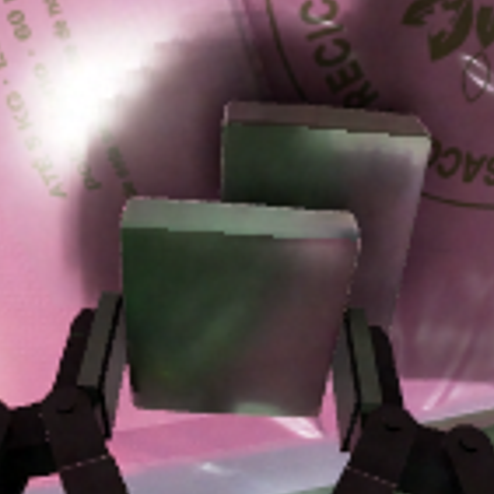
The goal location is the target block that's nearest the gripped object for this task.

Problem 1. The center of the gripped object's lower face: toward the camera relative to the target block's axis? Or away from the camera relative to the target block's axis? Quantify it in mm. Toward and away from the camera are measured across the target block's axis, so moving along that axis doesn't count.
11.9 mm away

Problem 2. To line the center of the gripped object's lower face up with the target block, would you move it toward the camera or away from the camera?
toward

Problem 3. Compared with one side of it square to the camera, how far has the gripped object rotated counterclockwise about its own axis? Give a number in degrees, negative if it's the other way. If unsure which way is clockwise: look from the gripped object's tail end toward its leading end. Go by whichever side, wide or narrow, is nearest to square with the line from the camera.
-2

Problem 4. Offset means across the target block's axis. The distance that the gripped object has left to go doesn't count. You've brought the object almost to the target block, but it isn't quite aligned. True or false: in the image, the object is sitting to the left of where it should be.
True

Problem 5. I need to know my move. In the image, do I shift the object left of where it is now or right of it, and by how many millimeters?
Right of it, 23.8 mm
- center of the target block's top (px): (314, 258)
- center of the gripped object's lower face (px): (233, 304)
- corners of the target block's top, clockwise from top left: (223, 121), (434, 138), (383, 363), (213, 355)
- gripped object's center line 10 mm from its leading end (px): (232, 328)
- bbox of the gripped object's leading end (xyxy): [125, 194, 355, 388]
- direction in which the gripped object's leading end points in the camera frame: [-0.03, -0.58, 0.81]
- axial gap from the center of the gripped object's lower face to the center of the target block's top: 5.7 mm
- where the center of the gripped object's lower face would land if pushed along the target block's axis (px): (233, 292)
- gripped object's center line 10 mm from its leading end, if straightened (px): (231, 326)
